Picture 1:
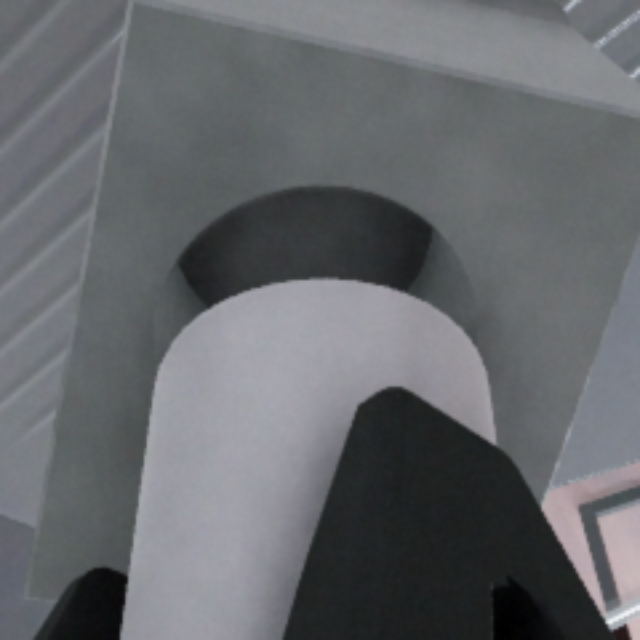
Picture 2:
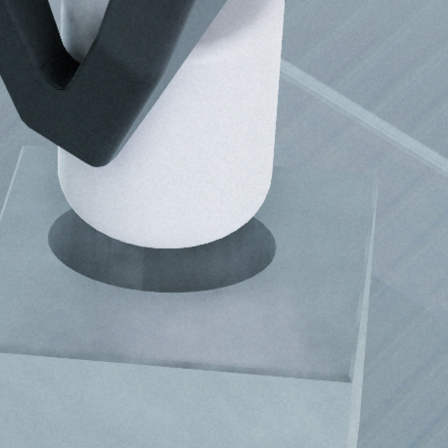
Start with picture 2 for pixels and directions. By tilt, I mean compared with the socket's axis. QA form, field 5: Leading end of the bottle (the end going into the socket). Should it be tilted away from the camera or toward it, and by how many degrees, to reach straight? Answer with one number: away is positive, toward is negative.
-20°

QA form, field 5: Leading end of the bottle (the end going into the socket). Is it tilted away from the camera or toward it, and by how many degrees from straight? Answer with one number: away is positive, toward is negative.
20°
